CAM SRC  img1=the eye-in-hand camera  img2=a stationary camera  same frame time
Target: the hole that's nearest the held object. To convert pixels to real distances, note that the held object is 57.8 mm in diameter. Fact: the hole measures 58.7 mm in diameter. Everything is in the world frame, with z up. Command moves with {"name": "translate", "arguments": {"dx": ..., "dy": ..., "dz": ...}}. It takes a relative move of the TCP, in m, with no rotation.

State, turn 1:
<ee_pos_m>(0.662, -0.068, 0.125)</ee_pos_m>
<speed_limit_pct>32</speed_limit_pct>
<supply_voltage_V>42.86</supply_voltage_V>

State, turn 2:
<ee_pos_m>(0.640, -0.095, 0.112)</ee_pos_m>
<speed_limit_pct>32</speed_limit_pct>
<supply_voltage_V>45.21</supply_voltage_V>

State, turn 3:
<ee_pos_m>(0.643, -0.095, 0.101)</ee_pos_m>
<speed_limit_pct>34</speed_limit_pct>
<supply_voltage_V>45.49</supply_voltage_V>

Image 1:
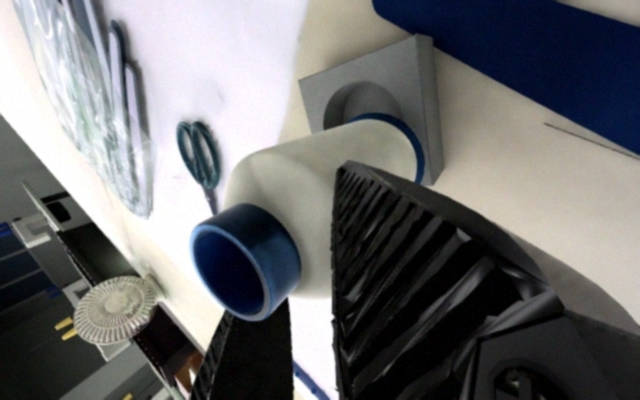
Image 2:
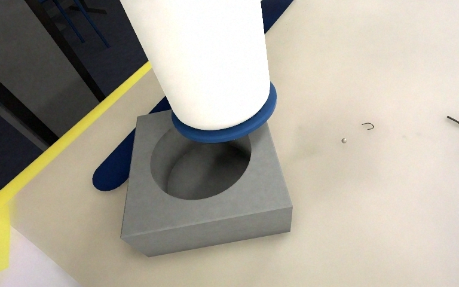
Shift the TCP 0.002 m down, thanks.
{"name": "translate", "arguments": {"dx": 0.000, "dy": 0.000, "dz": -0.002}}
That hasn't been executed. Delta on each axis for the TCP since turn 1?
(-0.019, -0.027, -0.024)
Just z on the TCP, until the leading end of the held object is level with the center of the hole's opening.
{"name": "translate", "arguments": {"dx": 0.000, "dy": 0.000, "dz": -0.019}}
